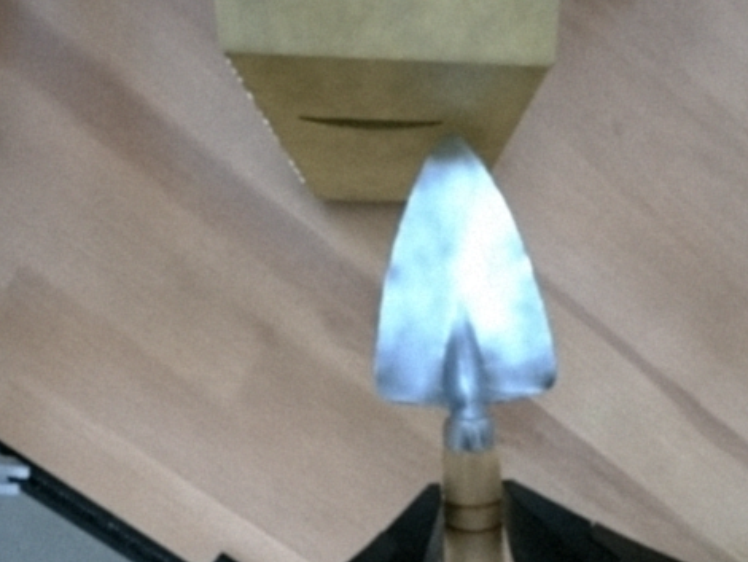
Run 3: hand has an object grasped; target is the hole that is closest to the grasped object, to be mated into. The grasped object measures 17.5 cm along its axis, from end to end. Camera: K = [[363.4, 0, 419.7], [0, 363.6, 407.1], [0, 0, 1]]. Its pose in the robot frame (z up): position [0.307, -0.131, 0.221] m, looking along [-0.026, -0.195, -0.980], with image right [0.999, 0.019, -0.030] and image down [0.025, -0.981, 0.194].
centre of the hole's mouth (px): x=371, y=124
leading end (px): x=451, y=133
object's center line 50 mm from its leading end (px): x=460, y=319
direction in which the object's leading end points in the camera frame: [-0.06, -1.00, -0.07]
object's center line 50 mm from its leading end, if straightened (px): x=448, y=321
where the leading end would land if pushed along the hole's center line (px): x=451, y=119
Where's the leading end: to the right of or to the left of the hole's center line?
right
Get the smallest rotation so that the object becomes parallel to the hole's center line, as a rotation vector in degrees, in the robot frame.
[7, 0, -4]
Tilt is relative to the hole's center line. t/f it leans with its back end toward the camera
true
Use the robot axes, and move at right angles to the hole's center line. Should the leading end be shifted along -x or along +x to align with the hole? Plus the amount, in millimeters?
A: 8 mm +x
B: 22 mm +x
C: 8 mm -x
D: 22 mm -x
D
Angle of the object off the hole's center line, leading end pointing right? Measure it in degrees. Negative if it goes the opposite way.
-3.3
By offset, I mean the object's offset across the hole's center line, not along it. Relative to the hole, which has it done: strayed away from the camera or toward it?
toward
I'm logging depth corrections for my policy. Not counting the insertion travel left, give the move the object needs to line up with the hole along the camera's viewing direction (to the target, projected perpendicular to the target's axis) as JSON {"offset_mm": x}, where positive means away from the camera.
{"offset_mm": 3}
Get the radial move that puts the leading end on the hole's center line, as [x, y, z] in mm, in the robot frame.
[-22.0, -0.4, -1.7]
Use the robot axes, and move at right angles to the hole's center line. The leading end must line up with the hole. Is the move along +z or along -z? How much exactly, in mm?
-z, 2 mm
